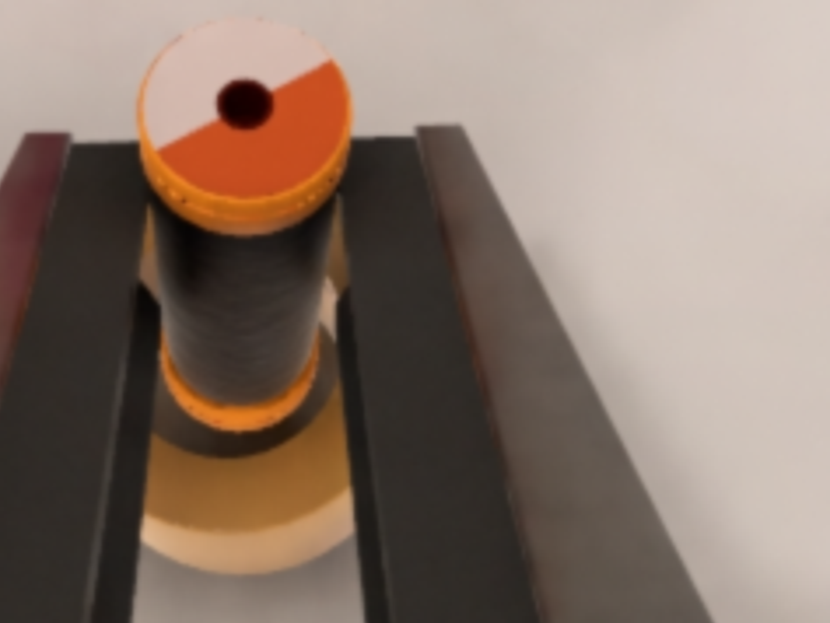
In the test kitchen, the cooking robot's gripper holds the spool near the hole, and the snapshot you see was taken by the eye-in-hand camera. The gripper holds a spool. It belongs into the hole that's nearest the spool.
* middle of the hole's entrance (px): (225, 335)
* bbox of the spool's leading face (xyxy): [162, 283, 316, 432]
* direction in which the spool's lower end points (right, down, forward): [-0.01, 0.55, 0.84]
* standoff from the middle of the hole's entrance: 2.7 mm
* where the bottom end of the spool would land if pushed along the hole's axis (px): (241, 363)
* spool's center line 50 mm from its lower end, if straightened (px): (189, 162)
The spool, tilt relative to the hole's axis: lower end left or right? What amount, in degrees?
left, 5°
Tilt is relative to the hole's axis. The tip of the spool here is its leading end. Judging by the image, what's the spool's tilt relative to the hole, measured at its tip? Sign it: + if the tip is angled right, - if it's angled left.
-5°
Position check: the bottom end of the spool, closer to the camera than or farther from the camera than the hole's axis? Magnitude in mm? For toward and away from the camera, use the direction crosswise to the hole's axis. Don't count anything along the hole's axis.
closer, 3.7 mm
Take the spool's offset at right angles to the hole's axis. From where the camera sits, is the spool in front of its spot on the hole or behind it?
in front
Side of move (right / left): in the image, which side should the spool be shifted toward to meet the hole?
Left
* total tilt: 5°
